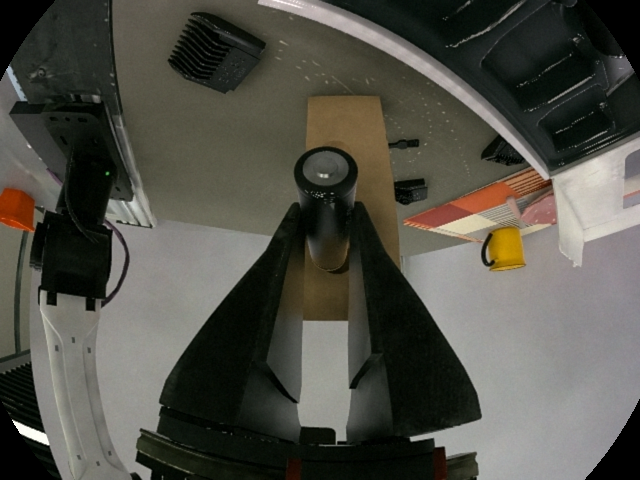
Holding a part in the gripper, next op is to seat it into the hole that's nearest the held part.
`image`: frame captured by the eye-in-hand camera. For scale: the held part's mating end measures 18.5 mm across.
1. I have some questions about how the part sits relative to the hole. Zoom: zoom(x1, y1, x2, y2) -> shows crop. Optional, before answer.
zoom(250, 170, 370, 290)
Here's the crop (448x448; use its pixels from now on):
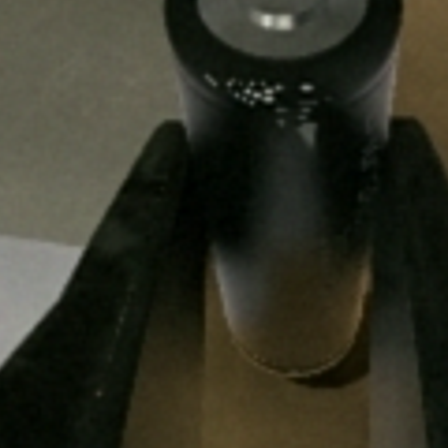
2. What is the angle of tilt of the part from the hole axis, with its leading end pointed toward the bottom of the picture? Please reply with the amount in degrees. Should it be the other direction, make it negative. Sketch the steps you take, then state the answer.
Leading end at (293, 314)
50 mm back along its center line: (286, 116)
If it were straight, that would be at (274, 198)
The difference has a component of 84.5 px toward the top of the picture
At about 10.67 px/mm, that's 84.5 / 10.67 = 7.9 mm
Its back end leans asin(7.9 / 50) = 9° that way, so its leading end points toward the bottom of the picture
Answer: 9
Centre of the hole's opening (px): (324, 317)
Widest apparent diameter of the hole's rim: 142 px
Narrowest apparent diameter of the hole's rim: 140 px
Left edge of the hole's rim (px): (253, 318)
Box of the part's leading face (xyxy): [228, 253, 359, 377]
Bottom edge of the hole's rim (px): (325, 389)
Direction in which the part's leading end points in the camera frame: [0.04, 0.40, 0.91]
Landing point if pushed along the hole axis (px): (294, 317)
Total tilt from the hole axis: 9°
